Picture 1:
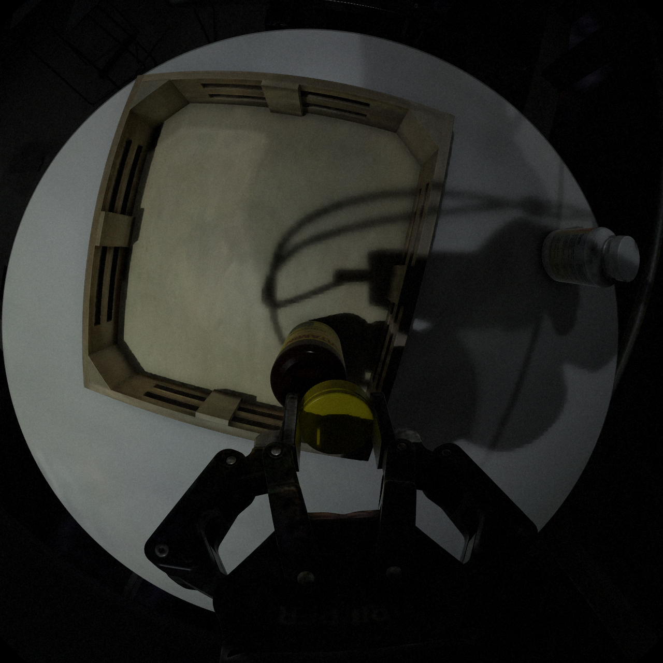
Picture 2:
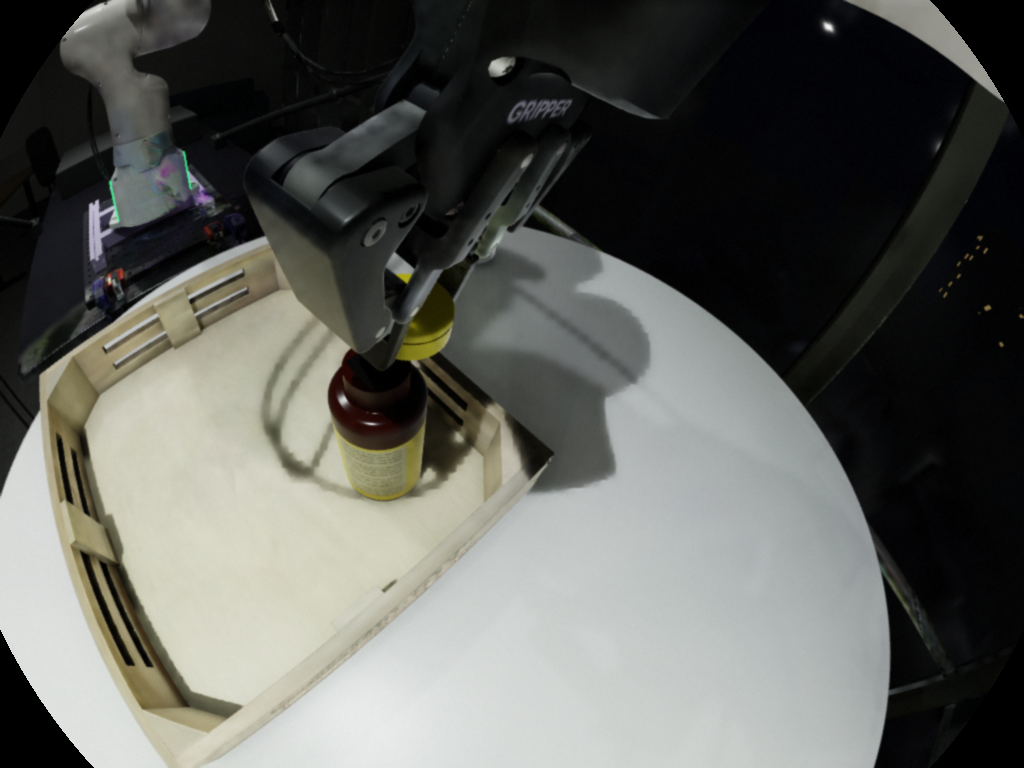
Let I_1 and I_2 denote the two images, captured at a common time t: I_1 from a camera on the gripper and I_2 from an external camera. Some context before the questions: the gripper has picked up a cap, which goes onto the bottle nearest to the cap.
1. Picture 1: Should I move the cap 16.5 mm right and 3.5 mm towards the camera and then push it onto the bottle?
No. That move goes the wrong way. Swing the cap's tail end 5 degrees towards the camera, pivoting on its leading end. Move the cap 16.5 mm left and 3.5 mm towards the camera. Then slide it straight on.
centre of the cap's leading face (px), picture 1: [335, 411]
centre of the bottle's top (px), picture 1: [306, 394]
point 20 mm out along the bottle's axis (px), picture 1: [304, 409]
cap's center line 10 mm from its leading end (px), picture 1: [336, 421]
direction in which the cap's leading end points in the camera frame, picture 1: [-0.02, -0.29, 0.96]
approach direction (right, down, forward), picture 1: [-0.02, -0.21, 0.98]
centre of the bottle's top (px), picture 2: [376, 364]
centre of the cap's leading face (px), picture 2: [406, 325]
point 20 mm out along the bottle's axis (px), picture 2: [375, 332]
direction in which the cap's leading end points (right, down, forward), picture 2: [-0.31, 0.57, 0.76]
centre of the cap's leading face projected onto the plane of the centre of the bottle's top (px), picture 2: [405, 347]
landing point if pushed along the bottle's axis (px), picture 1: [334, 400]
